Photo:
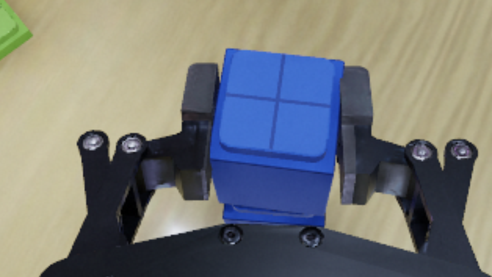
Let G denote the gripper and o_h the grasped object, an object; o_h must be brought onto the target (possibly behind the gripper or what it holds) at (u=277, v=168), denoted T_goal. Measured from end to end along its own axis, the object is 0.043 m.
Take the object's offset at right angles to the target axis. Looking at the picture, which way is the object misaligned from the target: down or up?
Up
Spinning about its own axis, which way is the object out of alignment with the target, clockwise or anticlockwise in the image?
It's out clockwise.
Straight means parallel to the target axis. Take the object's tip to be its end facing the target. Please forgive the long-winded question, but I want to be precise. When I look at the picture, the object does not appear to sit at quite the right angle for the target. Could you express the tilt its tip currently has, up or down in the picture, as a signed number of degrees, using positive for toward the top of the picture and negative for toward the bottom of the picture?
-4°
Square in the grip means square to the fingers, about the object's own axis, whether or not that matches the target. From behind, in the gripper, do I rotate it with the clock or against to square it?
against
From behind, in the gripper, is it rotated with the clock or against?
with
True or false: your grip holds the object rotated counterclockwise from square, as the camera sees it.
False
